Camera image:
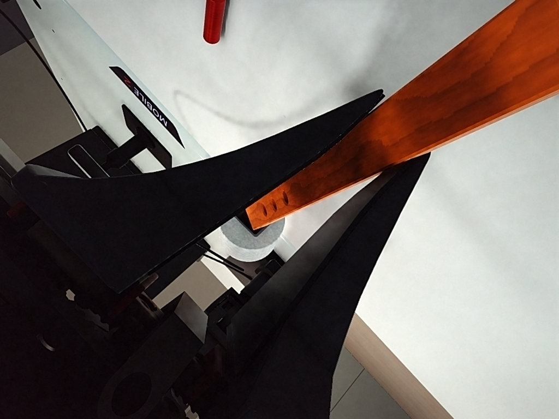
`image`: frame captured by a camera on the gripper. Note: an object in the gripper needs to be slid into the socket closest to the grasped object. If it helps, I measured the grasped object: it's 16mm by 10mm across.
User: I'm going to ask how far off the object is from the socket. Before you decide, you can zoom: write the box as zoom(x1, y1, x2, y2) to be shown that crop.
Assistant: zoom(210, 150, 310, 250)
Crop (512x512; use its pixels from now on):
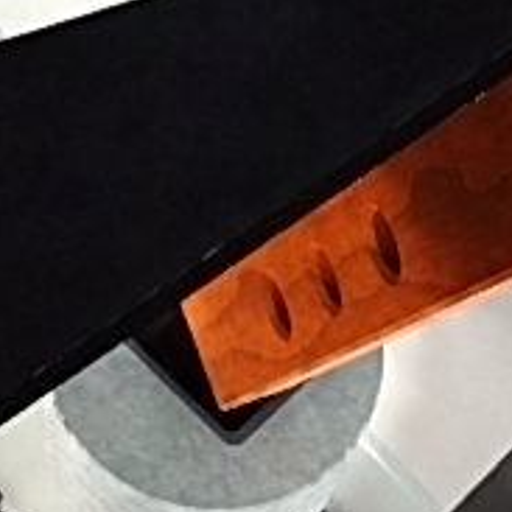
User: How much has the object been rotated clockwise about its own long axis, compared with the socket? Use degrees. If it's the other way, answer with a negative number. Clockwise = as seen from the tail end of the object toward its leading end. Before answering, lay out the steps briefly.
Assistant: Across its leading end, its midline runs from (212, 287) to (253, 400)
Matched to the socket, that would run from (192, 299) to (273, 388)
So it's rolled about 23° clockwise
Answer: 23
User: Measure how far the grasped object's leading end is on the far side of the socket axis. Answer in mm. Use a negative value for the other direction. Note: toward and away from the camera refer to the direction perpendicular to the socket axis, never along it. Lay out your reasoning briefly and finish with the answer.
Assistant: Leading end at (233, 343), socket at (215, 346)
Gap along the axis ≈ 8.3 mm
Pushed straight in, it lands at (227, 363)
Its miss has a component of 13.7 px toward the camera
Scale that way ≈ 6.89 px/mm
Offset = 13.7 / 6.89 = 2.0 mm
Answer: -2.0
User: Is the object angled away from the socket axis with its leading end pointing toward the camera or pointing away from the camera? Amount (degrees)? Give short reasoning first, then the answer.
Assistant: Leading end at (233, 343)
50 mm back along its center line: (335, 283)
If it were straight, that would be at (272, 197)
The difference has a component of 62.4 px toward the camera
At about 8.39 px/mm, that's 62.4 / 8.39 = 7.4 mm
Its tail end leans asin(7.4 / 50) = 9° that way, so its leading end points away from the camera
Answer: away, 9°
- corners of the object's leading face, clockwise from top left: (178, 299), (246, 276), (287, 388), (219, 412)
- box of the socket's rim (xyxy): [122, 259, 308, 436]
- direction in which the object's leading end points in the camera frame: [-0.28, 0.15, 0.95]
